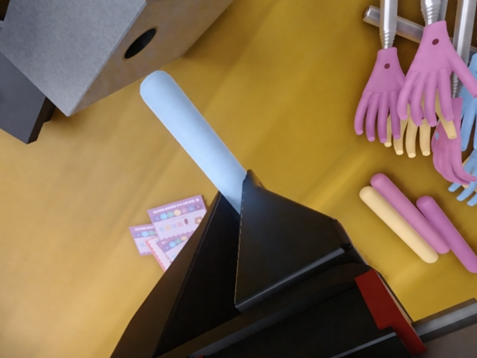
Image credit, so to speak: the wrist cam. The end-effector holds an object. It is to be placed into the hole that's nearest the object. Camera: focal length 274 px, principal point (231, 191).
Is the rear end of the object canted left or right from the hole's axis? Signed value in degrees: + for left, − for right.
1.5

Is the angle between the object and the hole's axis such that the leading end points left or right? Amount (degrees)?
right, 1.5 degrees

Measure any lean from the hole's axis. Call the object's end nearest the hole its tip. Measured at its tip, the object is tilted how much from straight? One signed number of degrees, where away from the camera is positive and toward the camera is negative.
+3.2°

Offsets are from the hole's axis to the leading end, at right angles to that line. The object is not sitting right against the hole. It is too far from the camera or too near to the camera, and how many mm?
Too near to the camera, by 10.6 mm.

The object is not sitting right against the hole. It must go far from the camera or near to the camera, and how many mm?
Far from the camera, by 10.6 mm.
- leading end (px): (148, 76)
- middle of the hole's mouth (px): (140, 43)
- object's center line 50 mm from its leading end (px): (232, 180)
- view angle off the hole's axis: 76.5 degrees
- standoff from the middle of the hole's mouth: 11.9 mm
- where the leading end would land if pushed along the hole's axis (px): (123, 48)
